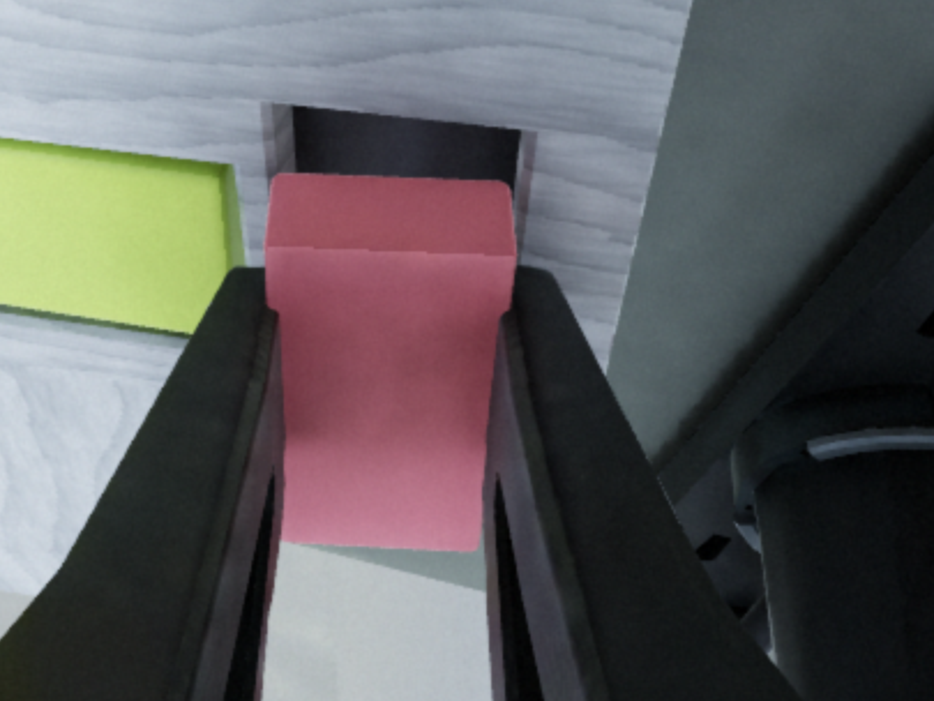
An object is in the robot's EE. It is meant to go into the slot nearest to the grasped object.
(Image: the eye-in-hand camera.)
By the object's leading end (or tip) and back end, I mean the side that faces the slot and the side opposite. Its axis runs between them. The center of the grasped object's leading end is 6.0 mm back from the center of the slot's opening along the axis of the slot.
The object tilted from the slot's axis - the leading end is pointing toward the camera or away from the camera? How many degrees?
Away, 5.4°

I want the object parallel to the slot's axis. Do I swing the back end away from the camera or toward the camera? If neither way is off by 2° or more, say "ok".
Away

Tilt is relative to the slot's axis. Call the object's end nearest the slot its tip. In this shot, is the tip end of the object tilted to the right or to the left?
It's tilted to the left.

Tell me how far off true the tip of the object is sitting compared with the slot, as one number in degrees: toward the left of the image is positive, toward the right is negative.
5.8°

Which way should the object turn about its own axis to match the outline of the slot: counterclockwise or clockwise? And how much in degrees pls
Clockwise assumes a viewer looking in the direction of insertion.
Counterclockwise, 0.8°

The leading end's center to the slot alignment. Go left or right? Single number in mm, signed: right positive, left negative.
0.2

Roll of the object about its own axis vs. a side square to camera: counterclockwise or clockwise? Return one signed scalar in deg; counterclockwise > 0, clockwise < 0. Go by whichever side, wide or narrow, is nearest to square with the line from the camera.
-0.9

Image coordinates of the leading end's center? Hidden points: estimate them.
(384, 337)

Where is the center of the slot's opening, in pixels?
(393, 278)

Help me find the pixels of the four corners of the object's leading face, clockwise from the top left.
(271, 167), (510, 176), (475, 475), (284, 465)

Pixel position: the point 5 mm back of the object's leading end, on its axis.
(383, 390)

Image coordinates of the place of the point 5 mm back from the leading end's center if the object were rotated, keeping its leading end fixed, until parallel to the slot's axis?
(377, 392)

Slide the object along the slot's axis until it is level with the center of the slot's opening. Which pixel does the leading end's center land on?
(392, 277)
